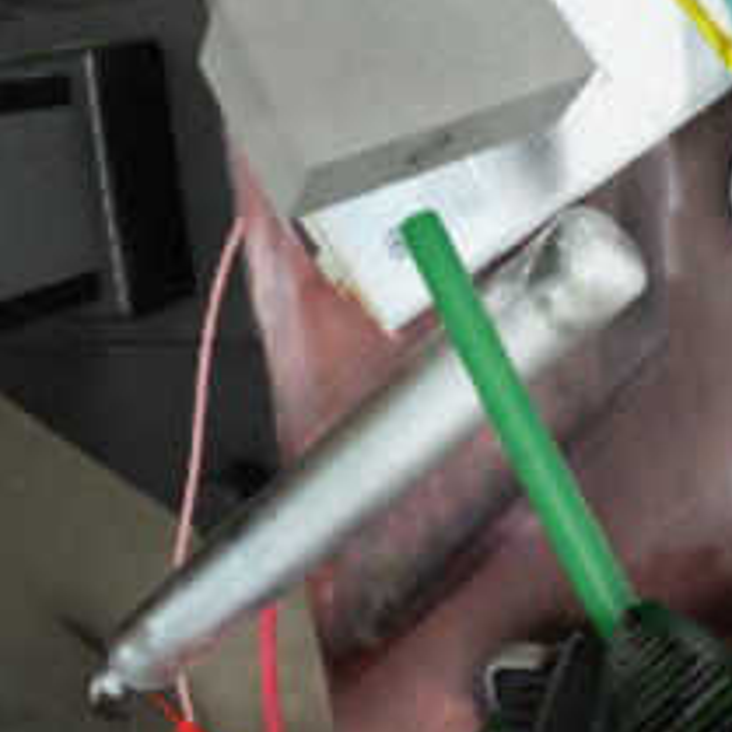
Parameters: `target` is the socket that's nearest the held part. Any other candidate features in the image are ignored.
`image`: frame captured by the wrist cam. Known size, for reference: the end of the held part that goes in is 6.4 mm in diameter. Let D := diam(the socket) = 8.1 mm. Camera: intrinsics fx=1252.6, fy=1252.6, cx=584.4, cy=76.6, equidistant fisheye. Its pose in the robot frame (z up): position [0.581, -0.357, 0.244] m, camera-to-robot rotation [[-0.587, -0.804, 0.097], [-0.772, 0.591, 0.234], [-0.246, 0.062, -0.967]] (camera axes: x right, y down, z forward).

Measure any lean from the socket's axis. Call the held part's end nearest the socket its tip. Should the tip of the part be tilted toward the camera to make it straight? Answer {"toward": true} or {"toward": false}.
{"toward": true}
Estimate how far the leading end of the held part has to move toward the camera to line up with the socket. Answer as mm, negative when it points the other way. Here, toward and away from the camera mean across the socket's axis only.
2
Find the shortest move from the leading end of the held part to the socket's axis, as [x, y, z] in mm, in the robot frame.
[-0.2, -7.1, -1.0]
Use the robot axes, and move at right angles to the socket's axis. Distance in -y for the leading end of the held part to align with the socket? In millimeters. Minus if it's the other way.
7
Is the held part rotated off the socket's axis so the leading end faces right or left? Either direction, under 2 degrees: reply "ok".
right
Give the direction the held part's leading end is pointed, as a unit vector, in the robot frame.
[0.92, 0.01, -0.40]
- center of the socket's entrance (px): (430, 149)
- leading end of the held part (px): (417, 219)
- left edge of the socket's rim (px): (406, 163)
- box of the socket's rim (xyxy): [406, 133, 453, 165]
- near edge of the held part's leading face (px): (412, 211)
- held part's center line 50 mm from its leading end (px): (567, 519)
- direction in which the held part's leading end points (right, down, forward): [-0.45, -0.76, 0.47]
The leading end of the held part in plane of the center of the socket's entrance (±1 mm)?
no
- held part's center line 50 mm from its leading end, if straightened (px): (592, 512)
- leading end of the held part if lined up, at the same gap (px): (456, 193)
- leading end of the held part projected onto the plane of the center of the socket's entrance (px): (392, 176)
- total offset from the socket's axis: 7 mm
